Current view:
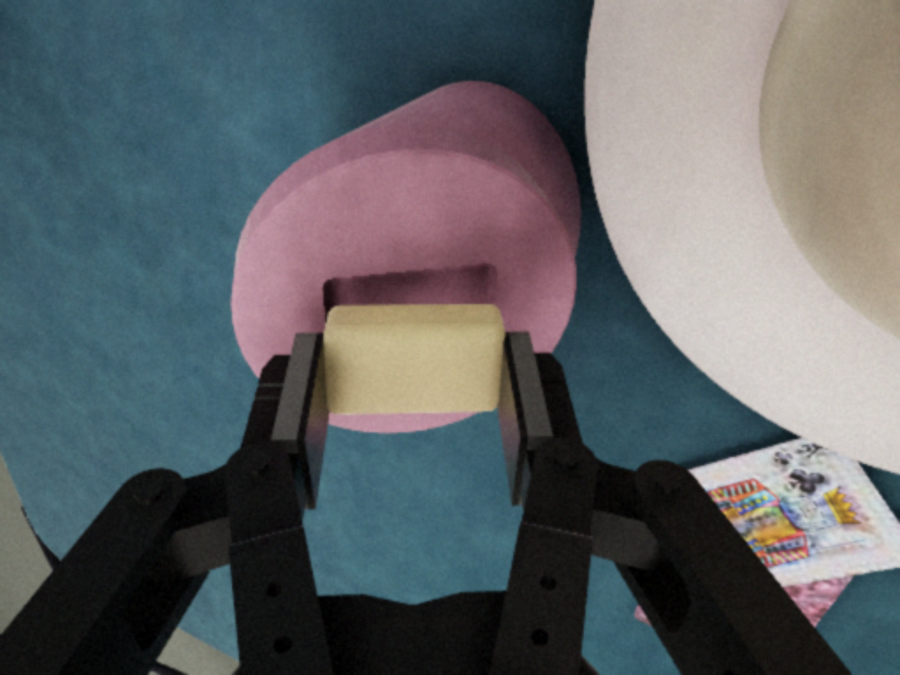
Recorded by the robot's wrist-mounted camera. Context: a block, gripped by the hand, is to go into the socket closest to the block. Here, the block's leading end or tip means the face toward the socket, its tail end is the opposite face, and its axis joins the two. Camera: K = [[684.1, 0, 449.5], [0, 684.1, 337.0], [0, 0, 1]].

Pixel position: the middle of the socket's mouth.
[411, 313]
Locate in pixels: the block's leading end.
[413, 343]
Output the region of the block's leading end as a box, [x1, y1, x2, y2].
[327, 301, 498, 384]
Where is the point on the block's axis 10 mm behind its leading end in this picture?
[413, 363]
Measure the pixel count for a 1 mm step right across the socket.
3.8
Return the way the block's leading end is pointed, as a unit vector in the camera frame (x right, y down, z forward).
[-0.05, -0.48, 0.88]
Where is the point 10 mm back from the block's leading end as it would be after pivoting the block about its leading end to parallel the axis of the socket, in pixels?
[419, 369]
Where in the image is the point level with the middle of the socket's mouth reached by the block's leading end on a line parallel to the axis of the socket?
[409, 322]
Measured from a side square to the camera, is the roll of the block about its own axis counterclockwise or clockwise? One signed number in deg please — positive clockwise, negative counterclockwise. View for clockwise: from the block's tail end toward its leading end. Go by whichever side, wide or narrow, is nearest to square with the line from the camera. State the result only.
-1
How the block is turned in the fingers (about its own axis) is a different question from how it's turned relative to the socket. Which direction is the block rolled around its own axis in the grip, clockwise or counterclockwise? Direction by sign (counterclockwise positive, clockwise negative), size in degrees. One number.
0
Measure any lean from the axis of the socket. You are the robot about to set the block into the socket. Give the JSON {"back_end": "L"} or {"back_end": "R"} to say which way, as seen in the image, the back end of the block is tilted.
{"back_end": "L"}
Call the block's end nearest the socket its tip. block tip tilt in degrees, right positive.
6
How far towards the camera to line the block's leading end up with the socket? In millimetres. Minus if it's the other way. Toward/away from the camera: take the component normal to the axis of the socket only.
2.7
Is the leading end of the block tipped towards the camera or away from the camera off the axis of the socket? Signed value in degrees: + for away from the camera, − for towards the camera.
12
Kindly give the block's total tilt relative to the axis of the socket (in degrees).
13
